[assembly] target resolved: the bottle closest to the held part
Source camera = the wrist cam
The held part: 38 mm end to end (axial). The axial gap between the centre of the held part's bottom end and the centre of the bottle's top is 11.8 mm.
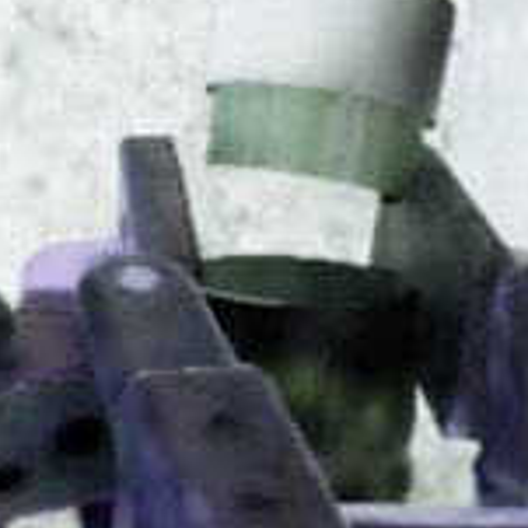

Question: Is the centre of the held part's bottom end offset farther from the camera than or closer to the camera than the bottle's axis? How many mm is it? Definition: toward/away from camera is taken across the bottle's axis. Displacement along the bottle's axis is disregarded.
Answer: Hard to tell from this view: probably between 14.0 mm closer and 7.0 mm farther. A closer look or another angle would help.

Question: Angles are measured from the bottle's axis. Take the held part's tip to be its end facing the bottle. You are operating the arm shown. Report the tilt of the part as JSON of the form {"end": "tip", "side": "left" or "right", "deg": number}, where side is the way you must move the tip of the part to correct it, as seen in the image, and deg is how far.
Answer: {"end": "tip", "side": "right", "deg": 7}

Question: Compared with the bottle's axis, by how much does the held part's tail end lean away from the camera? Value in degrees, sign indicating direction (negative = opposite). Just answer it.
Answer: 13
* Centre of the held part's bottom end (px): (291, 277)
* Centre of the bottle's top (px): (306, 187)
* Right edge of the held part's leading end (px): (419, 287)
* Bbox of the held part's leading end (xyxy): [167, 253, 419, 307]
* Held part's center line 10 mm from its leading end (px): (289, 359)
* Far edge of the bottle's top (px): (305, 196)
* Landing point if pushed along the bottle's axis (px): (305, 182)
